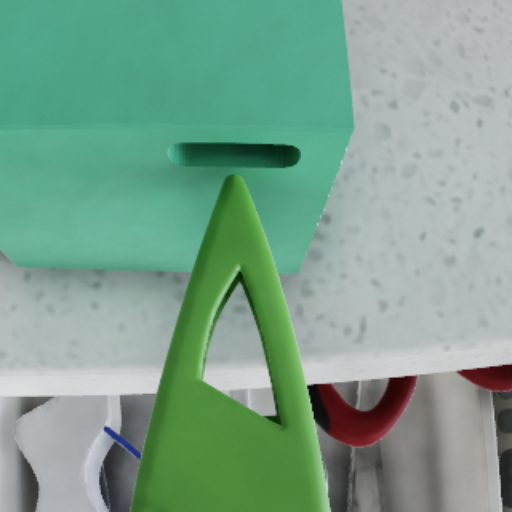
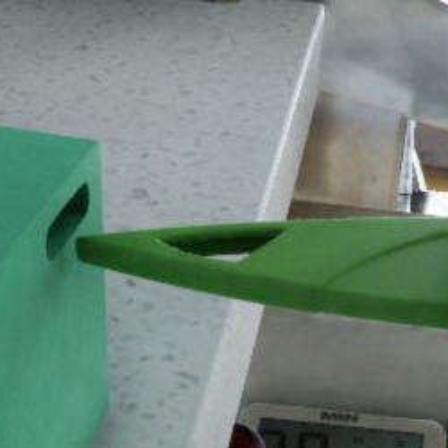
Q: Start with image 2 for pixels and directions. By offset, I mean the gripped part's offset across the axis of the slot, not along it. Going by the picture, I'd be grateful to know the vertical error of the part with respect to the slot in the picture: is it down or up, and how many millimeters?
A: Down, 4 mm
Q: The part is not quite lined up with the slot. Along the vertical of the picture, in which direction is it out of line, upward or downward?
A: Downward
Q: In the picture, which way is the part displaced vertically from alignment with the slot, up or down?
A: Down
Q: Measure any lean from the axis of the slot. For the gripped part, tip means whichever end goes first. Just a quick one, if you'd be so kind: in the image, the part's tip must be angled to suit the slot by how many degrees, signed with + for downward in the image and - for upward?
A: -5°
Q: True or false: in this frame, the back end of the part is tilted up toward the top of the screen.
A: True
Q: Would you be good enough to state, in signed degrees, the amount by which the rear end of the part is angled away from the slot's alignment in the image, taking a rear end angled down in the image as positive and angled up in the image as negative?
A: -5°
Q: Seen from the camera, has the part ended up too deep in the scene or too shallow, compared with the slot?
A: Too deep
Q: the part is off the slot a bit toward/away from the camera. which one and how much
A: away, 3 mm
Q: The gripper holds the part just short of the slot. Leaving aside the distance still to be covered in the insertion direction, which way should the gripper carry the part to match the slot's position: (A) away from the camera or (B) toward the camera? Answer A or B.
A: B
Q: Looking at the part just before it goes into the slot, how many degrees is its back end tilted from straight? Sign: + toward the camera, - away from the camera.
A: +4°
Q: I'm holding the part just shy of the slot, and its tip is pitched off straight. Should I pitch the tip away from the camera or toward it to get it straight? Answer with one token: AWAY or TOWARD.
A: TOWARD
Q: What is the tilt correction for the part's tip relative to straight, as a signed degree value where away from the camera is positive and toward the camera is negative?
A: -4°
